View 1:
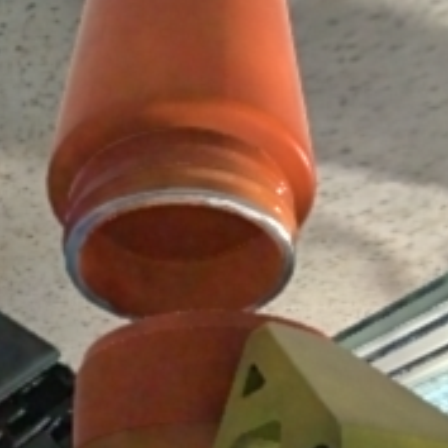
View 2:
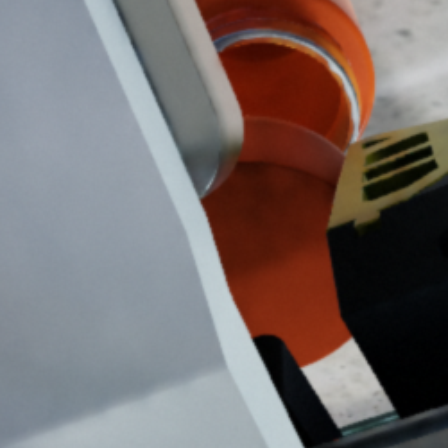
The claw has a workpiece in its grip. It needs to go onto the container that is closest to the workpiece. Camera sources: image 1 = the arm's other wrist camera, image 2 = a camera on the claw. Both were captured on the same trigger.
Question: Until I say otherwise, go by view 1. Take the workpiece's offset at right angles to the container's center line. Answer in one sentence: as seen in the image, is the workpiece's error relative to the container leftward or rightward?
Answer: Its error is rightward.

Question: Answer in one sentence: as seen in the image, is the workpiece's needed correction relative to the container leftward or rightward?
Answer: Its needed correction is leftward.

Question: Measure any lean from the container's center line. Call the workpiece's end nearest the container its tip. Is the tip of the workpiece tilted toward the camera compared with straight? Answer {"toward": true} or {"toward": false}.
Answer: {"toward": true}

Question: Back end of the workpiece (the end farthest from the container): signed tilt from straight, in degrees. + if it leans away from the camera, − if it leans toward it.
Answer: 3°

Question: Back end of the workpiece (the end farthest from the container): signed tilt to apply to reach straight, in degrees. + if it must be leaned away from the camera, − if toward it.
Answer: -3°

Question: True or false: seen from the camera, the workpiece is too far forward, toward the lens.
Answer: False

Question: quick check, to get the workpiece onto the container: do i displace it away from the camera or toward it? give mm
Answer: toward the camera, 15 mm
